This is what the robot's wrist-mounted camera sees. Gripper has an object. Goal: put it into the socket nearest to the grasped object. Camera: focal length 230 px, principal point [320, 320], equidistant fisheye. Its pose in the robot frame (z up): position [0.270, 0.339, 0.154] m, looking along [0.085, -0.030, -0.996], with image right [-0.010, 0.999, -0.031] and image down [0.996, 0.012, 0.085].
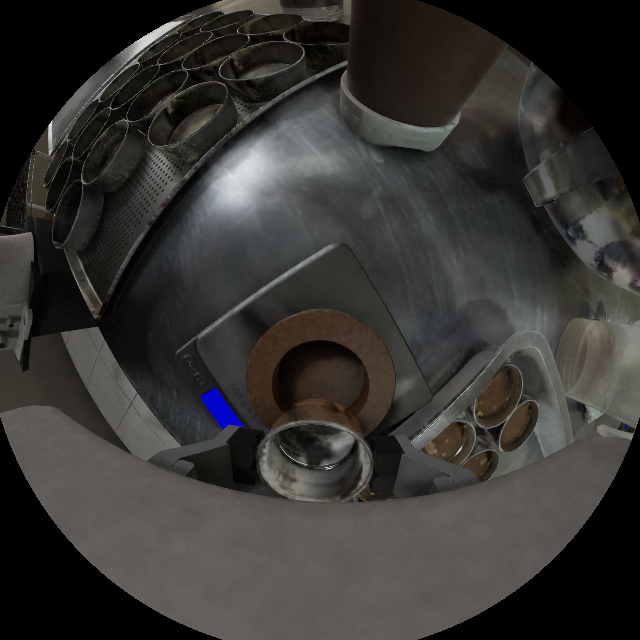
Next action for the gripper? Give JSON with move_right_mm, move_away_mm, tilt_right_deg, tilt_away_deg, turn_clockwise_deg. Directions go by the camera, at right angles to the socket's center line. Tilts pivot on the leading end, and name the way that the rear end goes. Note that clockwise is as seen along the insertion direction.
{"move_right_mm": 0.0, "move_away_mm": -21.3, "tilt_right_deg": -1, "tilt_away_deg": 1, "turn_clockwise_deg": 0}

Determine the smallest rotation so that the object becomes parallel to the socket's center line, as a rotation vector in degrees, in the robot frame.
[1, 1, 0]

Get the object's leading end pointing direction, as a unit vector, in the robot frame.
[0.02, -0.01, -1.00]

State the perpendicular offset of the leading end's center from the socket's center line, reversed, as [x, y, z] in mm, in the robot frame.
[-21.2, 1.4, 0.0]

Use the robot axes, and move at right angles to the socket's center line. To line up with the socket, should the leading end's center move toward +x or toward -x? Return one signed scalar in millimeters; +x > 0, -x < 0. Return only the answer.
-21.2
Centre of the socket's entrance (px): [320, 388]
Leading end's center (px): [316, 436]
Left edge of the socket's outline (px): [271, 383]
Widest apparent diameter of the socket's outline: 98 px
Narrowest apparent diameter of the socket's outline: 89 px
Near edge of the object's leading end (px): [319, 397]
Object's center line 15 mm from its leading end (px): [314, 456]
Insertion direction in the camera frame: [0.03, -0.09, 1.00]
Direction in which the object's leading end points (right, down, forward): [0.02, -0.07, 1.00]
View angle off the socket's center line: 22°
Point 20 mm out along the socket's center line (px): [318, 409]
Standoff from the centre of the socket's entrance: 5.8 mm
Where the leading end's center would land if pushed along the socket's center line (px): [316, 429]
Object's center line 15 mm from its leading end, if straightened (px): [314, 457]
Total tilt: 1°
